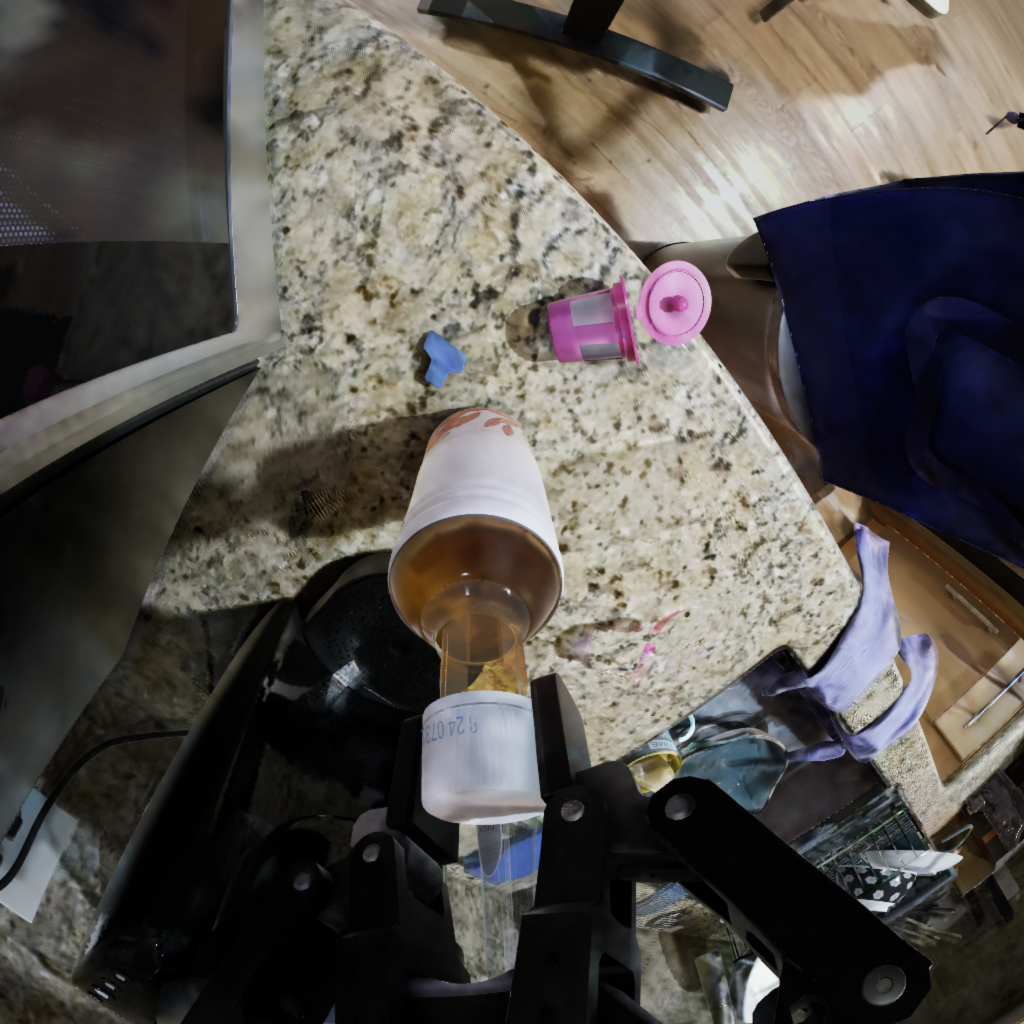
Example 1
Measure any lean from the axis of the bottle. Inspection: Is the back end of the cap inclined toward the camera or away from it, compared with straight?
The back end is inclined 15° away from the camera.
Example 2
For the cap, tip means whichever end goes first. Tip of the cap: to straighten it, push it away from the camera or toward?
Away
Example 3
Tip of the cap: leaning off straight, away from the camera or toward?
Toward
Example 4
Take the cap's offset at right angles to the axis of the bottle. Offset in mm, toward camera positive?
5 mm
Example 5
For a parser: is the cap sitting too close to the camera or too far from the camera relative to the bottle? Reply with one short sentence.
It is too close to the camera.
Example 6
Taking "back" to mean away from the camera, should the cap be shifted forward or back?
back
